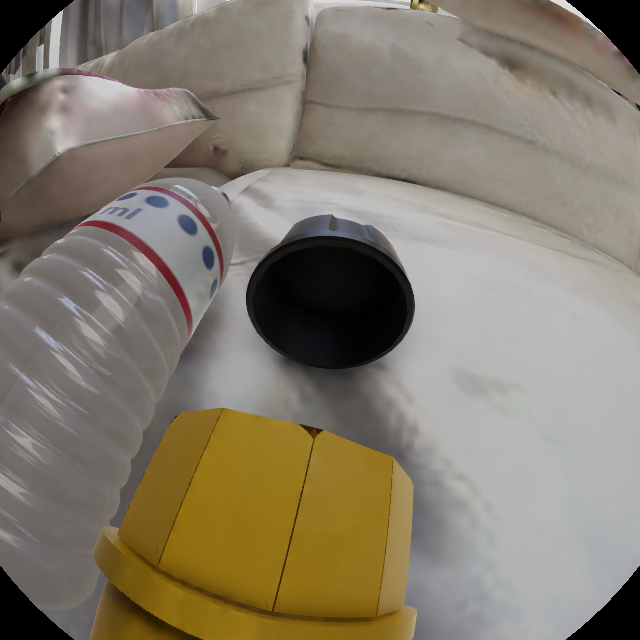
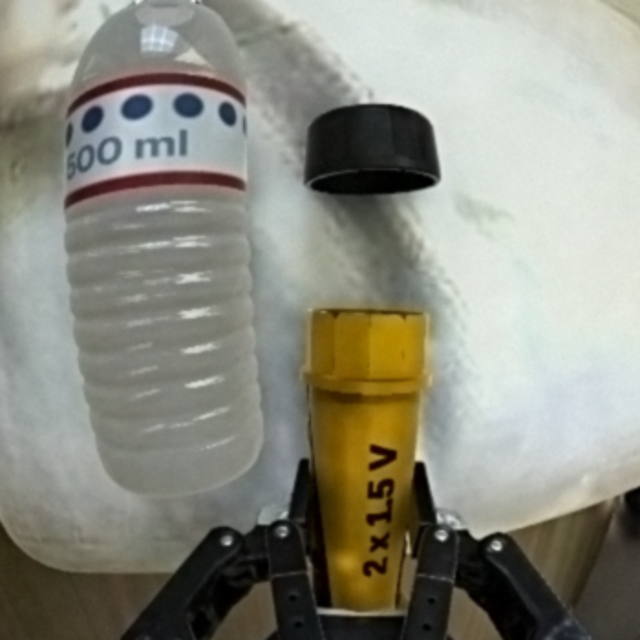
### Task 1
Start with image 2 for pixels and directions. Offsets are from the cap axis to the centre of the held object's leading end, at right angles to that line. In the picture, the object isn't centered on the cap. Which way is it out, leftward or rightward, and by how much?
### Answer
Leftward, 4 mm

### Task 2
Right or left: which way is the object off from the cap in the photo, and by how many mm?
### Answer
Left, 4 mm

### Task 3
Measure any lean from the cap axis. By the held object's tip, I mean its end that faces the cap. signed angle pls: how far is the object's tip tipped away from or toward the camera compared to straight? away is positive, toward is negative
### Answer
+3.9°

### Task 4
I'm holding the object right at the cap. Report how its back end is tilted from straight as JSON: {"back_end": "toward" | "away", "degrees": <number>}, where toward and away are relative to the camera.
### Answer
{"back_end": "toward", "degrees": 3.9}

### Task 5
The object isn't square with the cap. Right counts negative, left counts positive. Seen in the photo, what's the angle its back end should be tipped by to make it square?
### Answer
-4.0°

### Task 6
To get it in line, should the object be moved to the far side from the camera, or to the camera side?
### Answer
To the far side from the camera, 4 mm.
